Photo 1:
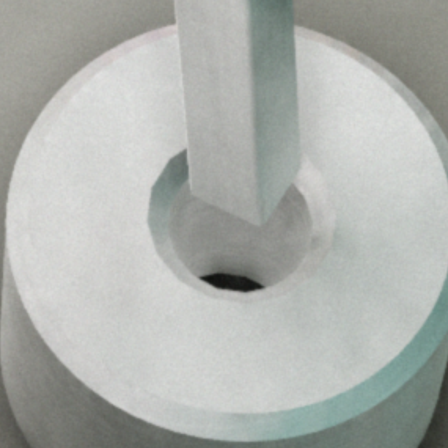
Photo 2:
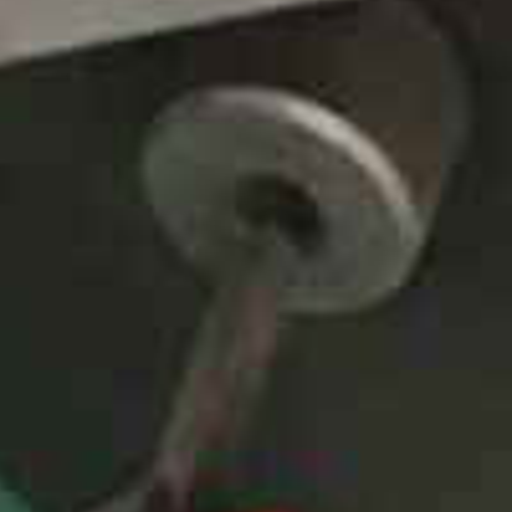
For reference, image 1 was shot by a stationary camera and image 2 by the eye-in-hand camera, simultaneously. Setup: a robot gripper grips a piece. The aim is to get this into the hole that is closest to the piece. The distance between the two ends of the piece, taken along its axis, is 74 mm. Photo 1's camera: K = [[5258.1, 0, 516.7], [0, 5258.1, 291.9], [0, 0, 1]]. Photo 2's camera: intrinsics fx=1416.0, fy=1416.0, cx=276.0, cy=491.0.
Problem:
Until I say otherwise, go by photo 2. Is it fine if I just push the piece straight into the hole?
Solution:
No. Tilt the piece's rear end 6 degrees left and 5 degrees to the far side, pivoting on its leading end. Then push it straight in.
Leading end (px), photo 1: [246, 181]
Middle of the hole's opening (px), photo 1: [241, 217]
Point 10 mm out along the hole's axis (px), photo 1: [248, 171]
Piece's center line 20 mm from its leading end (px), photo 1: [238, 67]
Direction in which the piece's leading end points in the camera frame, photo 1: [-0.01, 0.49, 0.87]
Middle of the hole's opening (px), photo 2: [271, 217]
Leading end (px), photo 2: [269, 244]
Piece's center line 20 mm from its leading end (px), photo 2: [236, 344]
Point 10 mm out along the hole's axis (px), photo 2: [247, 264]
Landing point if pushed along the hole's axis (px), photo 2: [280, 223]
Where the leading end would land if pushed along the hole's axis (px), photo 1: [242, 201]
